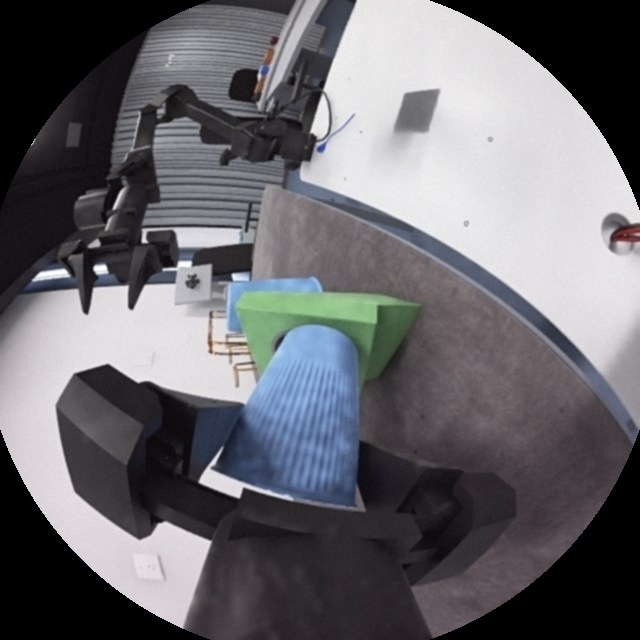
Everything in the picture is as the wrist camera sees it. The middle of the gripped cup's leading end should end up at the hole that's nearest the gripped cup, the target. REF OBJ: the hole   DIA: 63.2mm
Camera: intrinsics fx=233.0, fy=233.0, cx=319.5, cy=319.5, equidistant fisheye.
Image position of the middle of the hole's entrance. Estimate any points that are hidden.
(309, 357)
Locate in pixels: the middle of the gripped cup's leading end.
(320, 350)
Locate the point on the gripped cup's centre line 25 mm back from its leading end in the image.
(313, 377)
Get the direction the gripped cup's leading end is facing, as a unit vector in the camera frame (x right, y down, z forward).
[0.20, -0.69, 0.70]
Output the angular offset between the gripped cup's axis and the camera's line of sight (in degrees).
53
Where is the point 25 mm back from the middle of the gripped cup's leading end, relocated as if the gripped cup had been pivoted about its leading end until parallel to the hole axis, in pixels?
(313, 377)
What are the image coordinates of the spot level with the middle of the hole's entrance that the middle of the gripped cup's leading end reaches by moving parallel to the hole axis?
(322, 343)
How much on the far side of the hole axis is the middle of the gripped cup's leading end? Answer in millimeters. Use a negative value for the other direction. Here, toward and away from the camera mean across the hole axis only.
-22.4
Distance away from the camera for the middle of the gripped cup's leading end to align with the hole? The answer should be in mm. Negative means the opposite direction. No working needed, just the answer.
22.4
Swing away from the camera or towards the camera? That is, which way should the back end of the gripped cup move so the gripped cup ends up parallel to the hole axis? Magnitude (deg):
0°
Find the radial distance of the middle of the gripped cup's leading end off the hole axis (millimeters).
23.5
